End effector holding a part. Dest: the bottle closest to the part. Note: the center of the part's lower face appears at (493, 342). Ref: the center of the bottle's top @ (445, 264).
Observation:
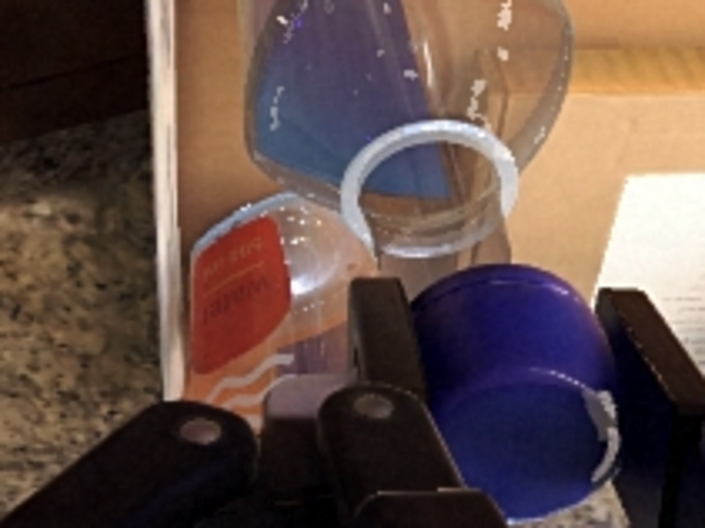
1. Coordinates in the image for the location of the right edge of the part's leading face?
(596, 320)

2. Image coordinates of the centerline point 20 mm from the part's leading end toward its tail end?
(516, 444)

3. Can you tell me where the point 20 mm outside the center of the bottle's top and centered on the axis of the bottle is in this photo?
(466, 352)

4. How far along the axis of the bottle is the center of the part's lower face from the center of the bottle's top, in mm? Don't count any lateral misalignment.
31.8 mm

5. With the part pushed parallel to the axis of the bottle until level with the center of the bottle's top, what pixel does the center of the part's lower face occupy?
(454, 194)

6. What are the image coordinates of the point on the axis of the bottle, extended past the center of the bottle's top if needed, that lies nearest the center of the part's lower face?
(480, 412)

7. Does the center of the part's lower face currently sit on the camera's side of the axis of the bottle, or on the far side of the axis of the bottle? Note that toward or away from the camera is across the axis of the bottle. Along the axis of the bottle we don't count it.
camera's side

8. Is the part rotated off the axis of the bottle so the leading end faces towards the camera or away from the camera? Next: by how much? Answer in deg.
away, 9°

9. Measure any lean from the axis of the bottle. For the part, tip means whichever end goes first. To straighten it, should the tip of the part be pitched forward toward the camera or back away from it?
The tip should be pitched forward toward the camera.

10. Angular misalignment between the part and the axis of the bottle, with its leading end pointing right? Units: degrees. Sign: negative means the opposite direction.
1
